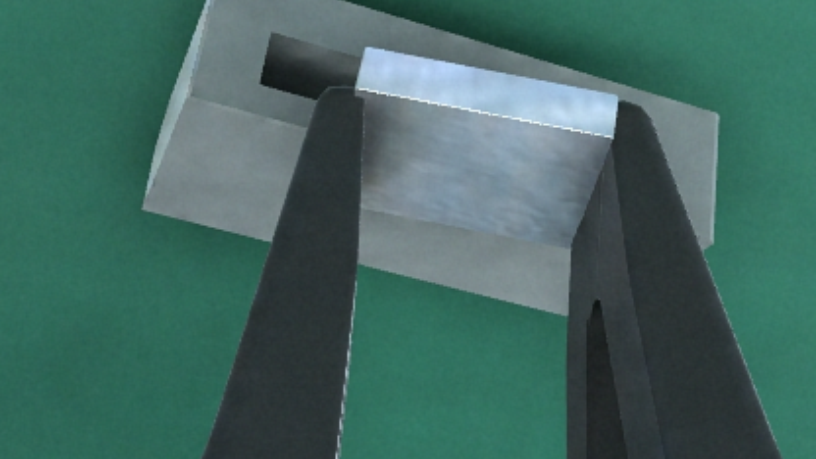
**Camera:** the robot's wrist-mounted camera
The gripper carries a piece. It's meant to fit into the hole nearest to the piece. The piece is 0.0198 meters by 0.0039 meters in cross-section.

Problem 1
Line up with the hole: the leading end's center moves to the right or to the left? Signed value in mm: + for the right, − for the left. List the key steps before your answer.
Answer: Leading end at (463, 208), hole at (376, 89)
Gap along the axis ≈ 4.8 mm
Pushed straight in, it lands at (445, 226)
Its miss has a component of 71.8 px to the right
Scale that way ≈ 10.37 px/mm
Offset = 71.8 / 10.37 = 6.9 mm
=> -6.9

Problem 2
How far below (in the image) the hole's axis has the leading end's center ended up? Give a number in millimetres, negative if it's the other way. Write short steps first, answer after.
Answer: Leading end at (463, 208), hole at (376, 89)
Gap along the axis ≈ 4.8 mm
Pushed straight in, it lands at (445, 226)
Its miss has a component of 126.9 px toward the bottom of the picture
Scale that way ≈ 9.89 px/mm
Offset = 126.9 / 9.89 = 12.8 mm
=> 12.8

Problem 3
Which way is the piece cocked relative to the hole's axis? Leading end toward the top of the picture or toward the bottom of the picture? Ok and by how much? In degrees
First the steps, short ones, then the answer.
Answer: Leading end at (463, 208)
10 mm back along its center line: (474, 154)
If it were straight, that would be at (504, 166)
The difference has a component of 10.3 px toward the top of the picture
At about 11.19 px/mm, that's 10.3 / 11.19 = 0.9 mm
Its back end leans asin(0.9 / 10) = 5° that way, so its leading end points toward the bottom of the picture
=> 5° down

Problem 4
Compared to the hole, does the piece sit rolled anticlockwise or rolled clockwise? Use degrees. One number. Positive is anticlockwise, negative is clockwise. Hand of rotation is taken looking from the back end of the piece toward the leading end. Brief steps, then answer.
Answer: Across its leading end, its midline runs from (353, 187) to (573, 229)
Matched to the hole, that would run from (352, 192) to (573, 224)
So it's rolled about 3° clockwise
=> -3

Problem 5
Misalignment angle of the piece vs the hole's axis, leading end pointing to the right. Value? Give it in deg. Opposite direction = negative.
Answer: 14

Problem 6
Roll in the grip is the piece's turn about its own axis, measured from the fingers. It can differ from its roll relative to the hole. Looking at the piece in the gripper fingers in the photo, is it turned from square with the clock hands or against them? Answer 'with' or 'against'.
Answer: with

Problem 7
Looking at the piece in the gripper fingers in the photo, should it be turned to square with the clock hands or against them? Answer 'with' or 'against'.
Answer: against

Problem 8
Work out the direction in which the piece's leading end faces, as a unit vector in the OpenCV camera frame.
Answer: [-0.09, 0.50, 0.86]

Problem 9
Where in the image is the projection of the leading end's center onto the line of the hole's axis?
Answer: (391, 67)
